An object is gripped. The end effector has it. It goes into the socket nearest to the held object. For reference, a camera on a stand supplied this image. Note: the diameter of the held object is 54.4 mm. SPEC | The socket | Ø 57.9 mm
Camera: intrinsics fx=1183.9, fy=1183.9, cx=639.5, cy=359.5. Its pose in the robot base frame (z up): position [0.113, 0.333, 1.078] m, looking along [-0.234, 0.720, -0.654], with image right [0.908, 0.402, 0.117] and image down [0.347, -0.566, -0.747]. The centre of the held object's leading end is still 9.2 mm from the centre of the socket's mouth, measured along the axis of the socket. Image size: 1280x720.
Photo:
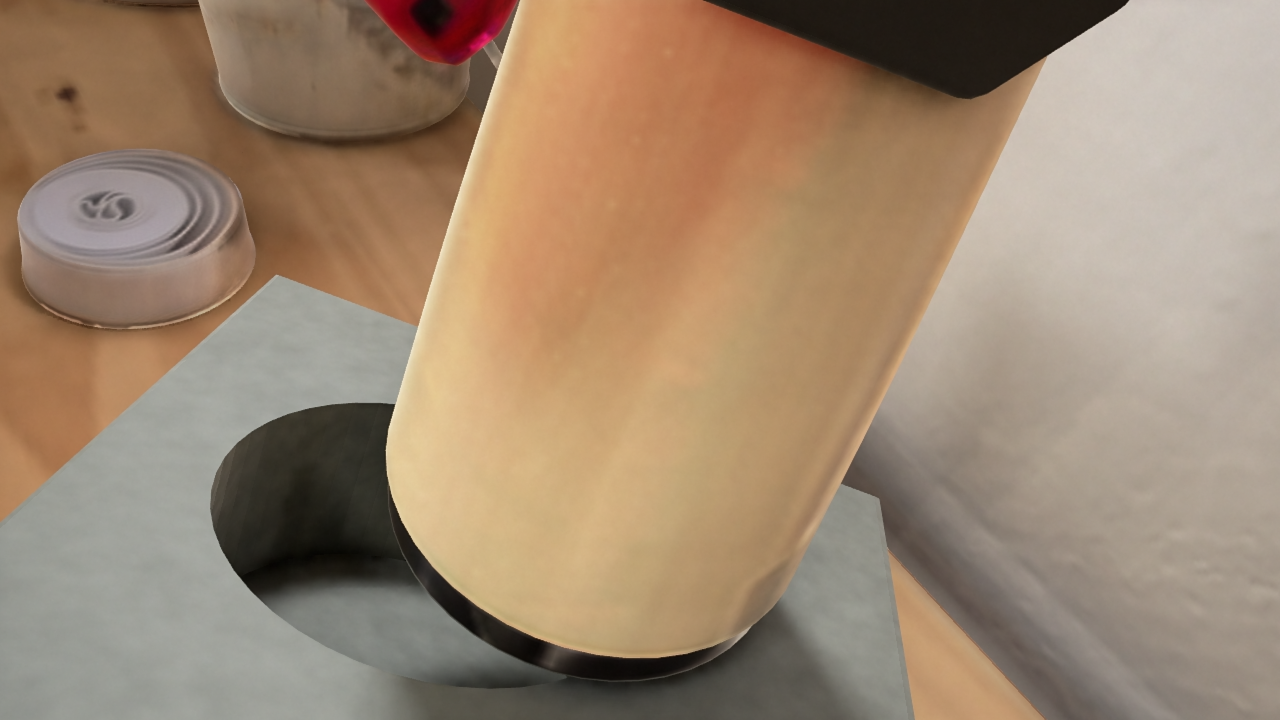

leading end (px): (589, 504)
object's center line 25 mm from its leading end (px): (642, 371)
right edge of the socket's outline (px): (647, 600)
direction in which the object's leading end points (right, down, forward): [-0.28, 0.71, 0.65]
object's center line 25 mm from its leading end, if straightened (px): (654, 342)
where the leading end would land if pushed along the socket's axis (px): (567, 559)

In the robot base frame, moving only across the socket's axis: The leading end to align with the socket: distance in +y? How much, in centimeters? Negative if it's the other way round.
-0.62

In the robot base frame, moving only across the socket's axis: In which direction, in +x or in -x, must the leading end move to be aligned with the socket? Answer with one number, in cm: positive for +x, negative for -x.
-1.59

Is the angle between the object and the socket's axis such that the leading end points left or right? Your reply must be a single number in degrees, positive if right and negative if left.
1

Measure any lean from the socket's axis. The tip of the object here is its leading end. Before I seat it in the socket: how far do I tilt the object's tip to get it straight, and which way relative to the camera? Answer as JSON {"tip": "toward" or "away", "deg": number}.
{"tip": "toward", "deg": 16}

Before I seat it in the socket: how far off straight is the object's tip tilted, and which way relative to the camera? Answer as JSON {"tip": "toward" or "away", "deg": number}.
{"tip": "away", "deg": 16}

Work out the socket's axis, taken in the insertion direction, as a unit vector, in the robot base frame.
[-0.11, -0.32, -0.94]

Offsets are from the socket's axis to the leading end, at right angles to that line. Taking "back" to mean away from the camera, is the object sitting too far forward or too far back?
too far back

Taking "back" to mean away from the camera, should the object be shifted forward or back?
forward

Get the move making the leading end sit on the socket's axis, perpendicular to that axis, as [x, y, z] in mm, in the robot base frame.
[-15.9, -6.2, 3.9]
